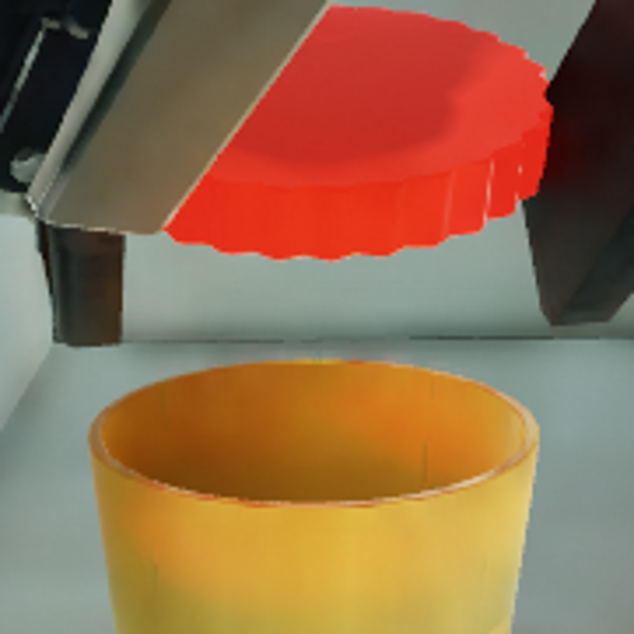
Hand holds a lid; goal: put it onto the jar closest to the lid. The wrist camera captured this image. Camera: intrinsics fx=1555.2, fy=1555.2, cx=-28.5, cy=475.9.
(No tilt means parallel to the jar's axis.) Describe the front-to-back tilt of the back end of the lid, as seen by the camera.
Leaning toward the camera
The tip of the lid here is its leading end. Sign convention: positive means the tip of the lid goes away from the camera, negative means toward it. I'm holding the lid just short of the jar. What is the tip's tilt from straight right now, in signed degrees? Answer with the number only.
15.1
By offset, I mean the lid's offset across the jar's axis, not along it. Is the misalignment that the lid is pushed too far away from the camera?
Yes
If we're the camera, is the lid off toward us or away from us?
away from us
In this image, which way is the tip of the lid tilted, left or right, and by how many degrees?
Left, 2.5 degrees
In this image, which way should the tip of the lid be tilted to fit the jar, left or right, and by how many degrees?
Right, 2.5 degrees
